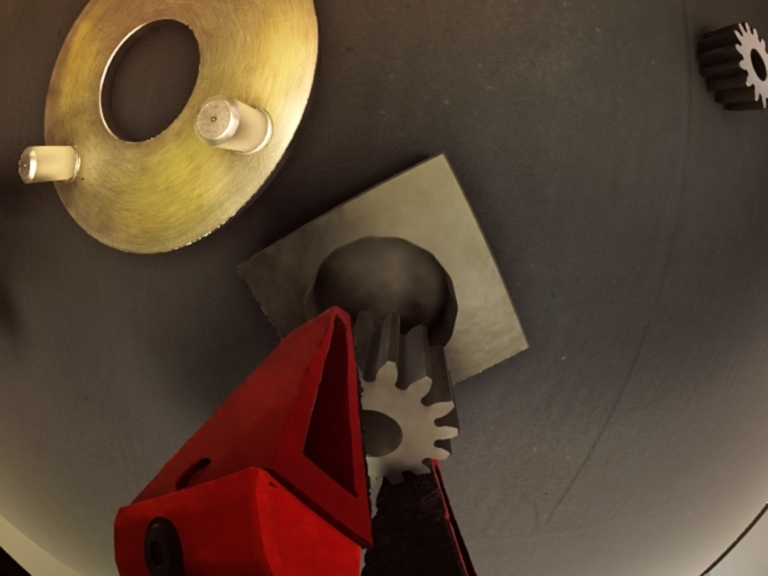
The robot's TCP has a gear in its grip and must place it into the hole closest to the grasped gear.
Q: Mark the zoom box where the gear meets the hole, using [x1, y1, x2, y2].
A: [140, 176, 540, 576]
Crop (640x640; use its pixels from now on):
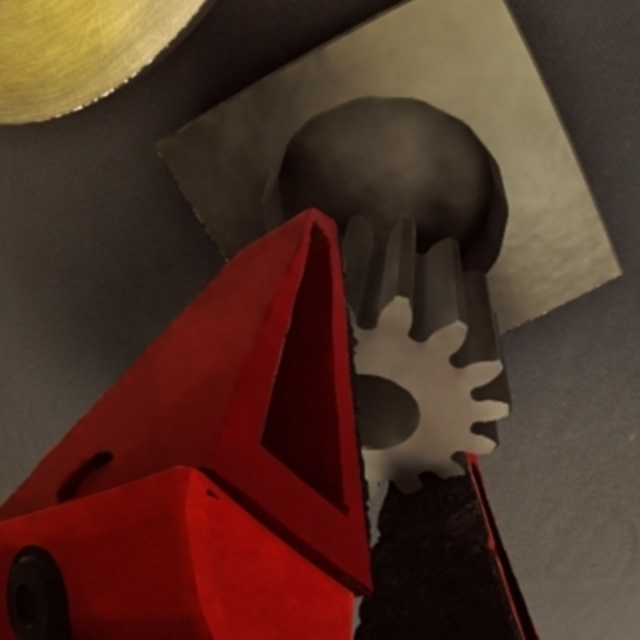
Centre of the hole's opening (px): (384, 219)
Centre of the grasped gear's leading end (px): (379, 317)
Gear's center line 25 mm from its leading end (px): (366, 411)
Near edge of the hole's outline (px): (390, 95)
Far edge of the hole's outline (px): (380, 325)
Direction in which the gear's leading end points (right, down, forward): [0.06, -0.34, 0.94]
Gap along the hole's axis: 5.3 mm
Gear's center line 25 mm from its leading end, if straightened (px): (375, 406)
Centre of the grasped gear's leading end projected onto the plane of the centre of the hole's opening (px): (379, 303)
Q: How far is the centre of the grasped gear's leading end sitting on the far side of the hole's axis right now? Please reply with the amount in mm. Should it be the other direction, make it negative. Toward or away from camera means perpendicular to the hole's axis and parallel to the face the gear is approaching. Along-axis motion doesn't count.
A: 17.4
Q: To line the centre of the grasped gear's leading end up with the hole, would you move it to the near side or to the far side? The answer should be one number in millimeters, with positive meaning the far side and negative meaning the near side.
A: -17.4
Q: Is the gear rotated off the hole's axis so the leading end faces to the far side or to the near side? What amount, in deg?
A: Near side, 3 degrees
